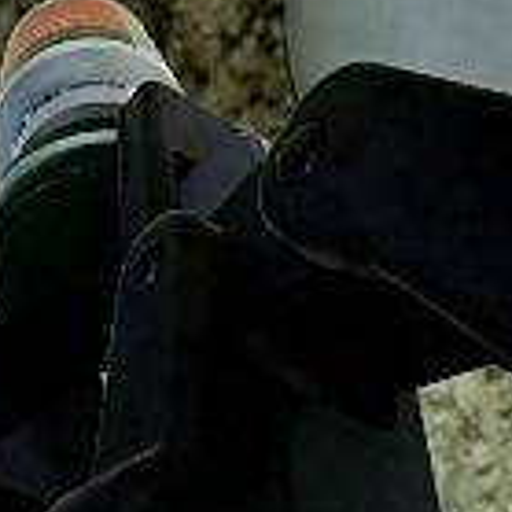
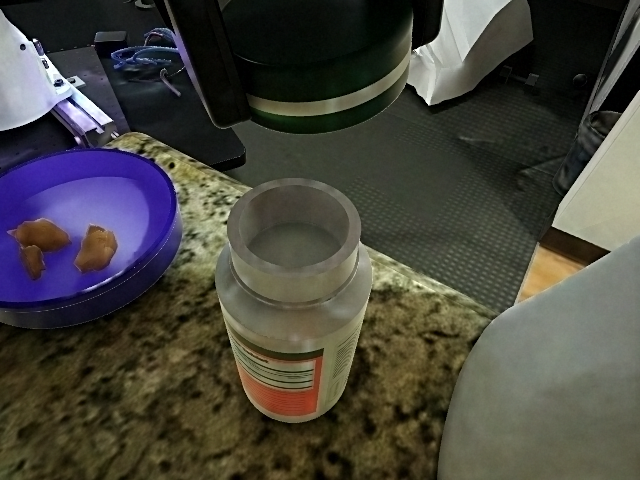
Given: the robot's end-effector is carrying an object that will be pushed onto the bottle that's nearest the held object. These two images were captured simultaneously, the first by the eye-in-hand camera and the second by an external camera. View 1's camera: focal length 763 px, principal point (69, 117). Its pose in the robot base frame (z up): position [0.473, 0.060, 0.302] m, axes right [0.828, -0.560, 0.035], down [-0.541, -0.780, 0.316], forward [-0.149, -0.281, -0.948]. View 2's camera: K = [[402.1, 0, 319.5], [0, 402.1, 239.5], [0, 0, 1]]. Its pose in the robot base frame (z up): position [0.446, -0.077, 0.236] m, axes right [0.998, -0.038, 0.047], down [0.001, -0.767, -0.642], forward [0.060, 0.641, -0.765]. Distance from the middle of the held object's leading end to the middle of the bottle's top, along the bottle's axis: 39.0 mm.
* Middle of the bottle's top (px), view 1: (100, 185)
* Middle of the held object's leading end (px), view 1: (114, 222)
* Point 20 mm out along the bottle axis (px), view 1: (108, 227)
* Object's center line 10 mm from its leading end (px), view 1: (114, 263)
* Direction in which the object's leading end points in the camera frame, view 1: [0.04, -0.48, 0.87]
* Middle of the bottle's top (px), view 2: (294, 222)
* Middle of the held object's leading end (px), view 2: (317, 73)
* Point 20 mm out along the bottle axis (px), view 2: (294, 166)
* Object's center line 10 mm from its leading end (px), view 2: (312, 29)
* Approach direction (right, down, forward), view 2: [-0.05, 0.64, 0.77]
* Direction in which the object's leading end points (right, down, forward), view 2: [0.12, 0.55, 0.83]
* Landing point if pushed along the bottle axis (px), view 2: (312, 199)
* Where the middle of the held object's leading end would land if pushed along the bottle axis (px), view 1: (97, 139)
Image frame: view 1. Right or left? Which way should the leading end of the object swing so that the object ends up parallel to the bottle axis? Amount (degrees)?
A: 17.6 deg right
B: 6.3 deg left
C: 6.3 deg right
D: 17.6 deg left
B
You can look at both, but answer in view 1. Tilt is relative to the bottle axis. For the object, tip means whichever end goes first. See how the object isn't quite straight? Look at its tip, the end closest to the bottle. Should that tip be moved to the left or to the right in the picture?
Left
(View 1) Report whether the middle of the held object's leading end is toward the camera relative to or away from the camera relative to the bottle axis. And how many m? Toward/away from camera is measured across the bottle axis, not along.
0.010 m toward
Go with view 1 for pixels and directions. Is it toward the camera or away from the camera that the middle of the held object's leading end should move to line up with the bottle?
Away
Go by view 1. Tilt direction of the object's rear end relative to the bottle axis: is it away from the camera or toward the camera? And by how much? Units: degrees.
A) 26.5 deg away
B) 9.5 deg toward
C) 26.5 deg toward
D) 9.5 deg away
D
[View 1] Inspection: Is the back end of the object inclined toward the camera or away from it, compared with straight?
The back end is inclined 9.5° away from the camera.
